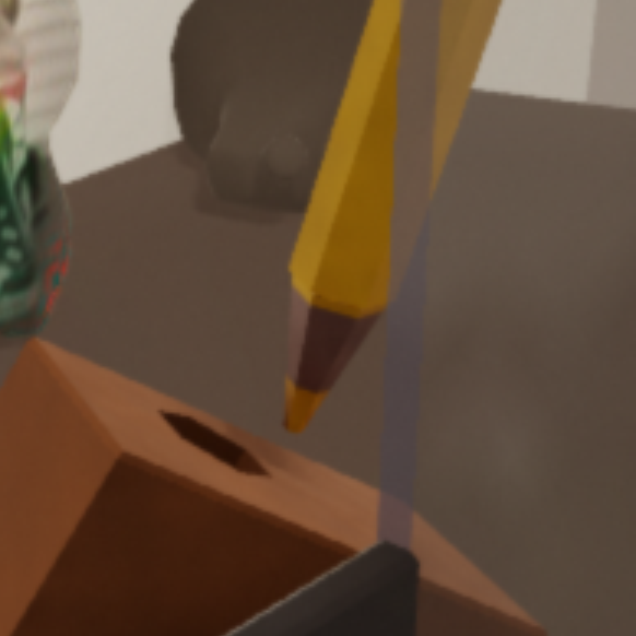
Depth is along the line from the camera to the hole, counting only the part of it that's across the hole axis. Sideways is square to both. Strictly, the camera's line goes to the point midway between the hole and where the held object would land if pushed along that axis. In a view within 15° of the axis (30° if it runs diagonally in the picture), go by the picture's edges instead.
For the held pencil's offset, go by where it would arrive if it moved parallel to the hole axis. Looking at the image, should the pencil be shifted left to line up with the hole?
Yes

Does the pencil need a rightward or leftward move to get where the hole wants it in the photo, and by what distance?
Leftward, 4.1 mm

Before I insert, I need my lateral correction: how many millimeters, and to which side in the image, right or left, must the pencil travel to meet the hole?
4.1 mm, left

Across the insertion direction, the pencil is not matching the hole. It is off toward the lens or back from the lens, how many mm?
Back from the lens, 4.4 mm.

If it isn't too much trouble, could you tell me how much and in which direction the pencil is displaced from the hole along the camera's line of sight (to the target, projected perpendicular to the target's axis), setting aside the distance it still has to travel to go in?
4.4 mm away from the camera

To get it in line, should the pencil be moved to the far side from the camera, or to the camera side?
To the camera side, 4.4 mm.

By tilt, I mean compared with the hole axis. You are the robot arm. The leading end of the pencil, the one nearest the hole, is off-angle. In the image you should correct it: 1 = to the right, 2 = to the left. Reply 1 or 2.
2

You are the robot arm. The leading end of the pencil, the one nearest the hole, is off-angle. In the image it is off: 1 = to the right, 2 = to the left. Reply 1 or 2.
1

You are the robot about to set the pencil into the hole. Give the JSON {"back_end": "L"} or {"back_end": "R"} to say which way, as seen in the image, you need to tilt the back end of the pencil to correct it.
{"back_end": "R"}

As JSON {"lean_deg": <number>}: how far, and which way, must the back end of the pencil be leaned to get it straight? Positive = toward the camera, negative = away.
{"lean_deg": -17.6}
